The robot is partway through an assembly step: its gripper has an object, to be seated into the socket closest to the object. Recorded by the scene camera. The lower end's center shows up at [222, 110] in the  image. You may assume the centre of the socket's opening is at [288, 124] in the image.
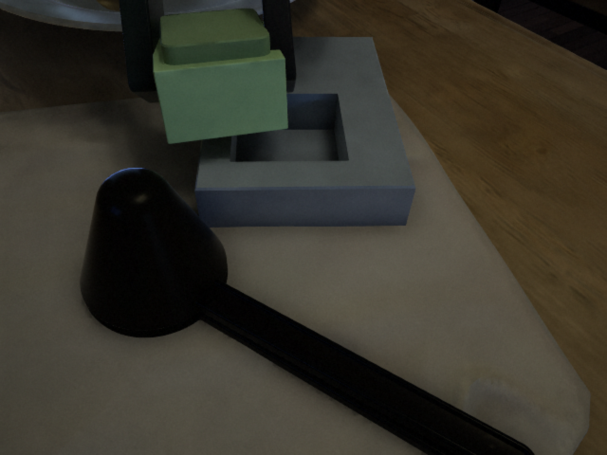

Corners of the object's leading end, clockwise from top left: [165, 94], [267, 83], [288, 129], [168, 144]
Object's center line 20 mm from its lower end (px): [213, 40]
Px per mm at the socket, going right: 3.3
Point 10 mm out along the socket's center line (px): [288, 96]
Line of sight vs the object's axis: 65 degrees
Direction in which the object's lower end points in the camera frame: [0.02, 0.78, 0.62]
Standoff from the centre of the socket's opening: 6.1 mm
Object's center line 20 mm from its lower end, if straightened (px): [216, 45]
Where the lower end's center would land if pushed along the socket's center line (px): [224, 128]

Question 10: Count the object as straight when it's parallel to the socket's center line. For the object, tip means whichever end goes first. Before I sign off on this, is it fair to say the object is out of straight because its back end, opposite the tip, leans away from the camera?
Yes

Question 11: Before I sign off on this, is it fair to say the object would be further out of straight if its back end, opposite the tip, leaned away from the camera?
Yes

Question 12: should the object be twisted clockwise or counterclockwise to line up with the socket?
clockwise

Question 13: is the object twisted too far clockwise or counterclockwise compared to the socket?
counterclockwise

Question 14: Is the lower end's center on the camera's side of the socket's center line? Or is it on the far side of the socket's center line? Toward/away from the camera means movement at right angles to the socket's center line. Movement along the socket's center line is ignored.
Camera's side

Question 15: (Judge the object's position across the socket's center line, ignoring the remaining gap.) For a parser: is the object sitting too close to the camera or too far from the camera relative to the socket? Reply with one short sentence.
It is too close to the camera.

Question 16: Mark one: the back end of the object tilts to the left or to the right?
left

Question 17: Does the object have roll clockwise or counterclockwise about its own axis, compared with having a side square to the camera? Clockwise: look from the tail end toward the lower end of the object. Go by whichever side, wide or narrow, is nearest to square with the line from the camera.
Counterclockwise

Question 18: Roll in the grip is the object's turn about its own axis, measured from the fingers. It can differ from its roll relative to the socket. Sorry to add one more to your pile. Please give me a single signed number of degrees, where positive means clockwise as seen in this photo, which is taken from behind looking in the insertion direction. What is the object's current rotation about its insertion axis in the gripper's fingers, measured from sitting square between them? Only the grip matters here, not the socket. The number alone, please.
-9
